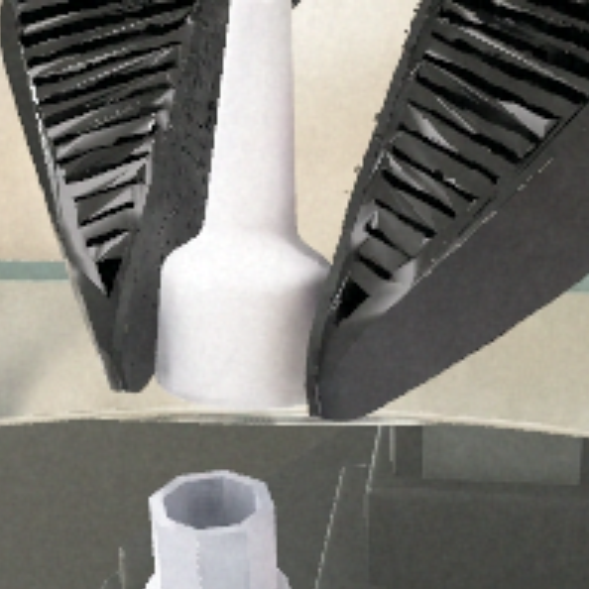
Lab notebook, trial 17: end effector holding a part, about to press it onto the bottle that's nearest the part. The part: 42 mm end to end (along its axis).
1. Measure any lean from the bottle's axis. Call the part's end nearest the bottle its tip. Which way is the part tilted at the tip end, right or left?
Left
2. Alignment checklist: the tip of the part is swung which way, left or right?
left
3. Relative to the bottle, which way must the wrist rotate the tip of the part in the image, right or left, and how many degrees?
Right, 5 degrees
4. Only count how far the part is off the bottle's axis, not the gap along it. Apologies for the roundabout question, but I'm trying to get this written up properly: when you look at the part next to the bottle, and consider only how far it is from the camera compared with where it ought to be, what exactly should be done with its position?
Move it farther from the camera
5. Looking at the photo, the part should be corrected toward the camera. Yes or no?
No
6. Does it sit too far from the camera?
No.
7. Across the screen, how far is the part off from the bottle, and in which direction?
4.2 mm to the right
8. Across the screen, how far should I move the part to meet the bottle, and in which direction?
4.2 mm to the left
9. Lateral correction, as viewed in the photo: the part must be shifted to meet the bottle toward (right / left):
Left
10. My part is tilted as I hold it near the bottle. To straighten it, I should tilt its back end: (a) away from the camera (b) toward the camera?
b
